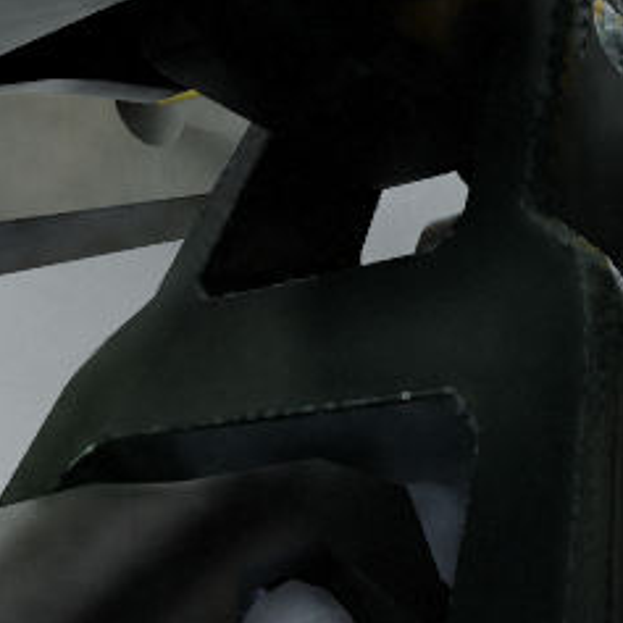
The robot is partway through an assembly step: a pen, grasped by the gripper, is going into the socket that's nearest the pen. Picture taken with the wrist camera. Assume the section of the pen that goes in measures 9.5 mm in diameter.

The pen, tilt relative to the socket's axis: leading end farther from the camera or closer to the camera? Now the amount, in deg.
1° farther
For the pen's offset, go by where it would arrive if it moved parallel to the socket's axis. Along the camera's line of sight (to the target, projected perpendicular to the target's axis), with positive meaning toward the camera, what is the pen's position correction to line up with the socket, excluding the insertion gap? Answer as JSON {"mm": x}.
{"mm": -4.3}
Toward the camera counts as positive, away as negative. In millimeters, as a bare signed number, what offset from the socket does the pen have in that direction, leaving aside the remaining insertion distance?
4.3
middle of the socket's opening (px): (151, 94)
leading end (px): (157, 91)
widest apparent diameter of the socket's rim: 103 px
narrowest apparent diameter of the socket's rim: 70 px
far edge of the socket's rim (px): (181, 80)
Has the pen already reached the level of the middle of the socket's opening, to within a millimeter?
no
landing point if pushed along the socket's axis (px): (132, 103)
